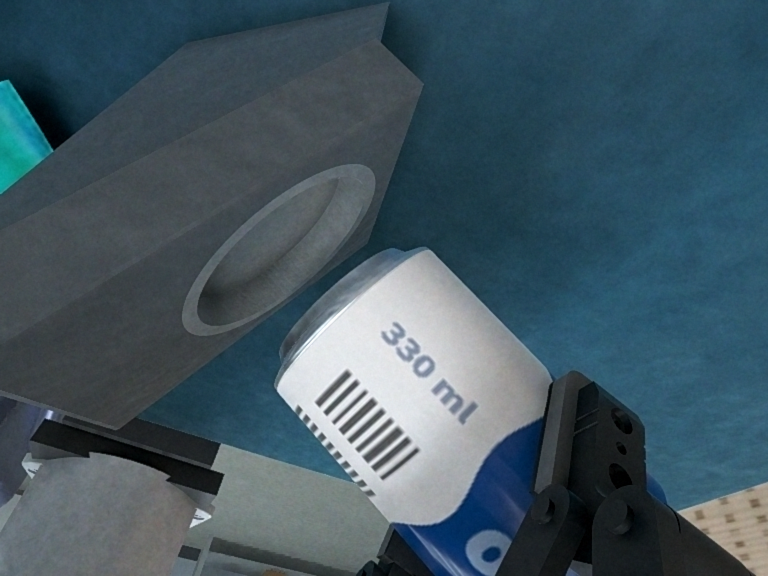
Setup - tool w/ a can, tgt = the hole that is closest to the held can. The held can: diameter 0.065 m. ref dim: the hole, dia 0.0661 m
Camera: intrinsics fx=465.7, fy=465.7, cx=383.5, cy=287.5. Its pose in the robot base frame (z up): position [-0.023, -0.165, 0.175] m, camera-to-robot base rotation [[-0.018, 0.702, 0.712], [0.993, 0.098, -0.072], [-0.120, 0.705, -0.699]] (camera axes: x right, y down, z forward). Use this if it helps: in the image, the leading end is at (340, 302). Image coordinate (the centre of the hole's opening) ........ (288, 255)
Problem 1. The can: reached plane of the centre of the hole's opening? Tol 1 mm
No
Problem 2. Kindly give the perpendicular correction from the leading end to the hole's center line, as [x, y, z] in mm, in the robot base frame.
[-2.7, -1.4, 3.8]
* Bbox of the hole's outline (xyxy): [197, 177, 365, 325]
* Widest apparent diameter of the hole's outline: 212 px
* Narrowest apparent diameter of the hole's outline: 73 px
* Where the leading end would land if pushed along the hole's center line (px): (296, 254)
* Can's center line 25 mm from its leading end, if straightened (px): (392, 360)
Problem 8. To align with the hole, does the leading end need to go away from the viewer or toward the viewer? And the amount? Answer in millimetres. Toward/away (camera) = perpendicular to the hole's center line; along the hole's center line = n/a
4 mm toward
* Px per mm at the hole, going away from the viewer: 1.1
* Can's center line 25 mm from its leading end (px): (392, 359)
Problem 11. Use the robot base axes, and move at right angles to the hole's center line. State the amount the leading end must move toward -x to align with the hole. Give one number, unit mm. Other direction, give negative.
3
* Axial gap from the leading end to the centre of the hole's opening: 22 mm
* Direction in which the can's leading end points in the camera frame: [-0.68, -0.72, 0.15]
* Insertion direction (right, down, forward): [-0.67, -0.72, 0.15]
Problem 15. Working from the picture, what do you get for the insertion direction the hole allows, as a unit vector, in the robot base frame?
[-0.39, -0.75, -0.54]
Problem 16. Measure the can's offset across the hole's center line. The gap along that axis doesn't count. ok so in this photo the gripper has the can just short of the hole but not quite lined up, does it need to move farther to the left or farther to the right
farther to the left
